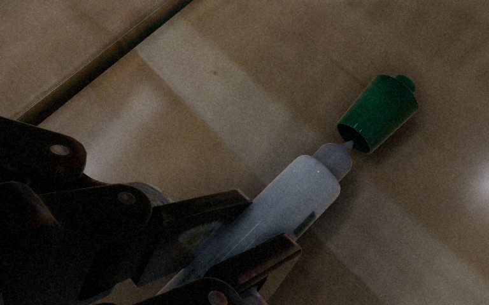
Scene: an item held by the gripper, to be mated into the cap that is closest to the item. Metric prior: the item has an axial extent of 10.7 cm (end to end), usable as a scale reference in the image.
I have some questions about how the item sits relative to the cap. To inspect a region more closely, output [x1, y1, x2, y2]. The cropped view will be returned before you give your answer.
[240, 110, 410, 280]
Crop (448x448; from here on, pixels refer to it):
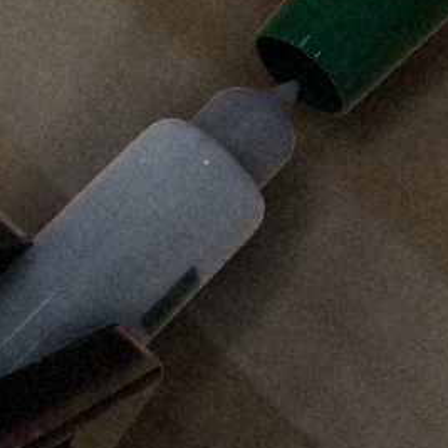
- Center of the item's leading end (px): [295, 83]
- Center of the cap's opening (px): [298, 74]
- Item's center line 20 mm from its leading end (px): [185, 194]
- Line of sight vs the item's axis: 66°
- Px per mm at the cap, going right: 8.0
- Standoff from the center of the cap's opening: 2.6 mm
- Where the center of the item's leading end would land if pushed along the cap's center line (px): [309, 69]
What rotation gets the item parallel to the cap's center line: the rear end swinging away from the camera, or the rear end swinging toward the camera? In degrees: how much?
Away, 4°
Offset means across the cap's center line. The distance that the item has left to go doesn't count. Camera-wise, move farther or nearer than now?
Farther
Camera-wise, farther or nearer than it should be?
Nearer
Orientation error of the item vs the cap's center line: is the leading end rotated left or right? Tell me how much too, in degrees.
Right, 1°
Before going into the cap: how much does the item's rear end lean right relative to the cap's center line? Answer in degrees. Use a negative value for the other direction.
-1
